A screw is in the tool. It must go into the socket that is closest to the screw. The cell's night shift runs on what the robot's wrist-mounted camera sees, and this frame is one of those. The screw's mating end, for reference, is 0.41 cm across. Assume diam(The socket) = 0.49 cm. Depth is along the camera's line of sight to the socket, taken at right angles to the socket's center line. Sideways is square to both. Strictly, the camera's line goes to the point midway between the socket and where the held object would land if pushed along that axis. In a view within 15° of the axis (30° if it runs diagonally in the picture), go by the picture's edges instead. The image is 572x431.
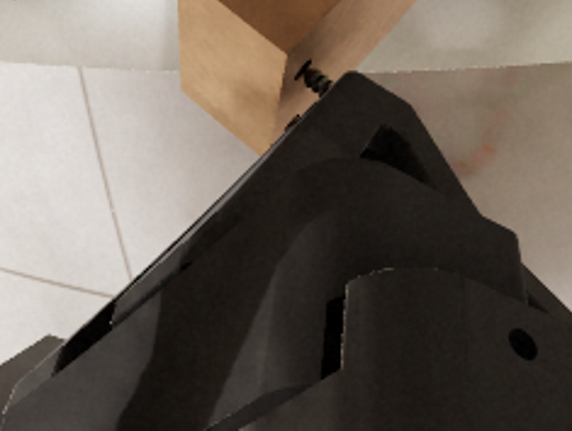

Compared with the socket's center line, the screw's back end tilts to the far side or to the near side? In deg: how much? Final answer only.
0 deg
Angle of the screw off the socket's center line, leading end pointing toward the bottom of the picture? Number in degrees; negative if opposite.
-1
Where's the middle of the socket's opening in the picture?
(303, 69)
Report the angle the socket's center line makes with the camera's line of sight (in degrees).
77
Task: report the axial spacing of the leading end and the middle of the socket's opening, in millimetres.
0.1
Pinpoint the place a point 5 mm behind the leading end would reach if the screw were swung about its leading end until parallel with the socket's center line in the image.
(326, 88)
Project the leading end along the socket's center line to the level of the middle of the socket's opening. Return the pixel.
(304, 71)
